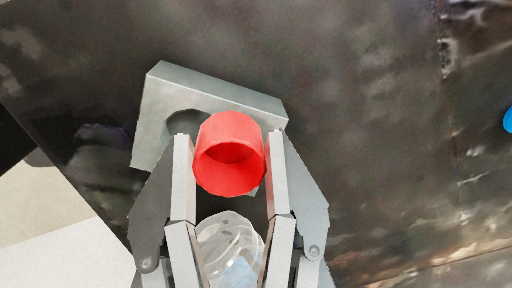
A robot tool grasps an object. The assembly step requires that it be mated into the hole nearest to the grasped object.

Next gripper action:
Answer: Tilt the object's rear end 3.6 deg toward the viewer, pivoting on its leading end. Move the object 20.8 mm to the left and 7.3 mm away from the viewer. Then slide it straight in.
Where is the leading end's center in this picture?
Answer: (230, 138)
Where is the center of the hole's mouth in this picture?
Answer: (192, 138)
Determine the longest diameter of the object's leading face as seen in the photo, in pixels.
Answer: 65 px
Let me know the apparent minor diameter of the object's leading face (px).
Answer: 54 px
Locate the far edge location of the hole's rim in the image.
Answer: (189, 164)
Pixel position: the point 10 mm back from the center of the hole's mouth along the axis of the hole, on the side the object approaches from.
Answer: (190, 146)
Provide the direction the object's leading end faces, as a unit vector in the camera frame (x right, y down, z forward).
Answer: [-0.08, -0.54, 0.84]
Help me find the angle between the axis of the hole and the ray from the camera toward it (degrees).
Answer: 28.6 deg
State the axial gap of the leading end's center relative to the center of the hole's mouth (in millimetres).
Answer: 7.2 mm
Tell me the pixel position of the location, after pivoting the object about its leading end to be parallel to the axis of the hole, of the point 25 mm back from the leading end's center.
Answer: (229, 162)
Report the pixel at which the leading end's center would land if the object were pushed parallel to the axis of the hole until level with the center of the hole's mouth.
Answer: (230, 132)
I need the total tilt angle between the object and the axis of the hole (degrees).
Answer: 3.9 deg
